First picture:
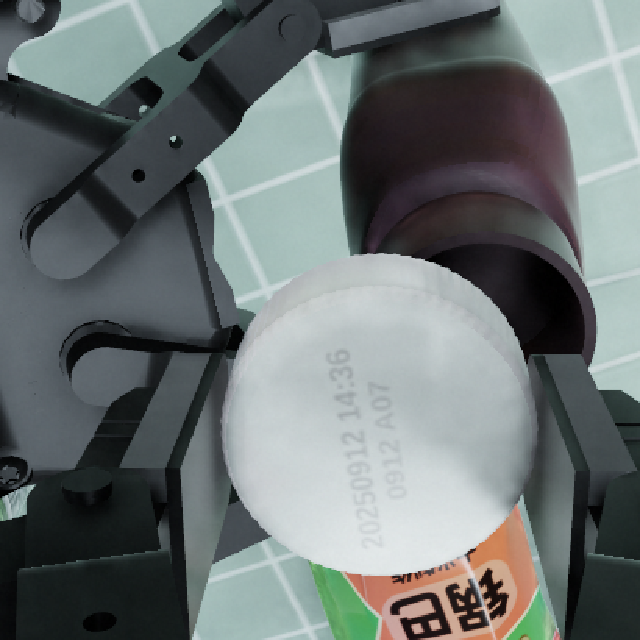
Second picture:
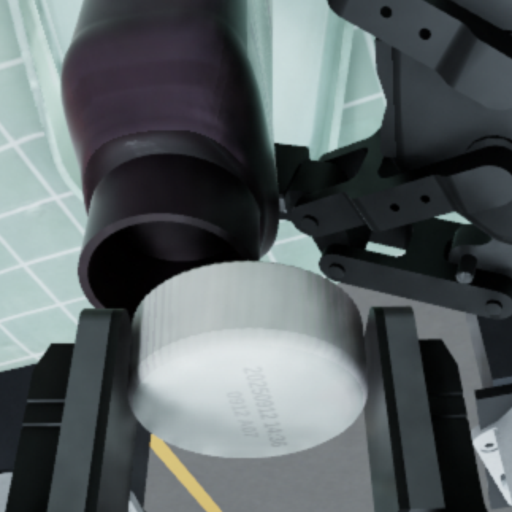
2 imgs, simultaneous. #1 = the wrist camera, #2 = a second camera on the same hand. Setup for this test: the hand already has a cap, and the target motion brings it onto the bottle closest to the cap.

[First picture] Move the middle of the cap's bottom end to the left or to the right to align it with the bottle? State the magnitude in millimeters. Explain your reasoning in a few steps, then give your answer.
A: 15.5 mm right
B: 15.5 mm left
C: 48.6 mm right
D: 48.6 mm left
Leading end at (379, 393), bottle at (481, 338)
Gap along the axis ≈ 14.3 mm
Pushed straight on, it lands at (379, 347)
Its miss has a component of 102.7 px to the left
Scale that way ≈ 6.61 px/mm
Offset = 102.7 / 6.61 = 15.5 mm
Answer: A
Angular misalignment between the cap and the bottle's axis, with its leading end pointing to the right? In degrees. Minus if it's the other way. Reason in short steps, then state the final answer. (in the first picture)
Leading end at (379, 393)
10 mm back along its center line: (378, 424)
If it were straight, that would be at (380, 431)
The difference has a component of 0.3 px to the left
At about 7.54 px/mm, that's 0.3 / 7.54 = 0.0 mm
Its back end leans asin(0.0 / 10) = 0° that way
Answer: 0
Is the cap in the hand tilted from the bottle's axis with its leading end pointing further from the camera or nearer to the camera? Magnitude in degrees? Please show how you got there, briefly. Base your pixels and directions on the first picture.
If it were straight, the cap would be seen about 30° from end-on
It's seen about 24° from end-on
Its back end leans 30 - 24 = 6° nearer to the camera, so its leading end points further from the camera
Answer: 6 degrees further
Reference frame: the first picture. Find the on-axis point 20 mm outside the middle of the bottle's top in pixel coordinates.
(494, 405)
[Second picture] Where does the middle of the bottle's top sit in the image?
(170, 282)
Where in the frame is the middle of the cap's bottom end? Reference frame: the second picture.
(249, 333)
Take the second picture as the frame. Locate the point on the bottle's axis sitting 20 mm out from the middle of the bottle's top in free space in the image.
(161, 364)
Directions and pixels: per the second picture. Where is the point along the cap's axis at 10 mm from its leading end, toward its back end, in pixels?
(249, 380)
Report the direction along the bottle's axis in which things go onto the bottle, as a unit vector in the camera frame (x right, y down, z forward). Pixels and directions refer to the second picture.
[-0.06, -0.78, 0.63]
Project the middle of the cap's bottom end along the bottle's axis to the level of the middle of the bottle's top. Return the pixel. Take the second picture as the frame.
(249, 277)
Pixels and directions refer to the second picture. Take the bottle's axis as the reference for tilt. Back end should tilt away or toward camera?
toward
